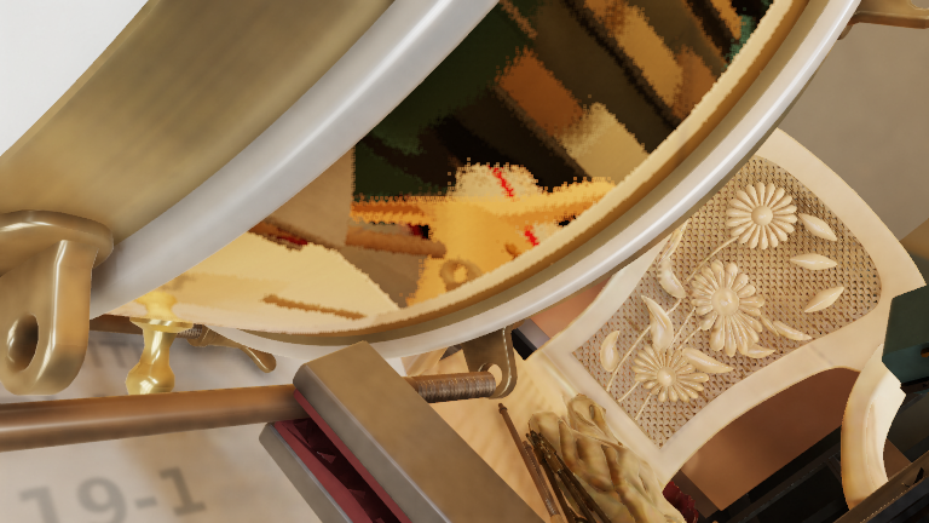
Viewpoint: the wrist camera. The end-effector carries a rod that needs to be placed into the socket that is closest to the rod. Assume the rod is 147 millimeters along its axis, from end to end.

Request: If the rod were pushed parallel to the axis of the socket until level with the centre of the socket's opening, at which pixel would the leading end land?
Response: (510, 385)
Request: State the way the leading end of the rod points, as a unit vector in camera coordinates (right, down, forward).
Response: [0.70, 0.08, 0.71]
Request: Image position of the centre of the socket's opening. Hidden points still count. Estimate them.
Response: (490, 375)
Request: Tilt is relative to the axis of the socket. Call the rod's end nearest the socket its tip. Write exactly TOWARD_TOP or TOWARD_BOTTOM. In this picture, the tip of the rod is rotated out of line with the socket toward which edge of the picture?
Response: TOWARD_TOP
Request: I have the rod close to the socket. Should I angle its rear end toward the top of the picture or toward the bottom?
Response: Top
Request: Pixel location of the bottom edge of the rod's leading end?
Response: (488, 397)
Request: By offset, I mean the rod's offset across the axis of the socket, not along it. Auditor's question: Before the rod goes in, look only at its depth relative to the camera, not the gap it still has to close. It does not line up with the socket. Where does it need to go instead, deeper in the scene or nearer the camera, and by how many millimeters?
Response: Deeper in the scene, 6.1 mm
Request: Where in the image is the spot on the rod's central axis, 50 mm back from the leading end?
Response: (313, 399)
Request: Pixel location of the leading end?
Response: (488, 383)
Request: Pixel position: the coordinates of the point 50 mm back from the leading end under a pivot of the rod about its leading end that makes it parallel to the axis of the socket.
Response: (356, 376)
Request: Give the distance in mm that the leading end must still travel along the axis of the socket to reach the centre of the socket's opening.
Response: 12.0 mm
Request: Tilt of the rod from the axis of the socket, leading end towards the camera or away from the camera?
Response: Towards
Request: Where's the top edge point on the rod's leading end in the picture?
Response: (488, 370)
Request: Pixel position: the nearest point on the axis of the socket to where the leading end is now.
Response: (467, 373)
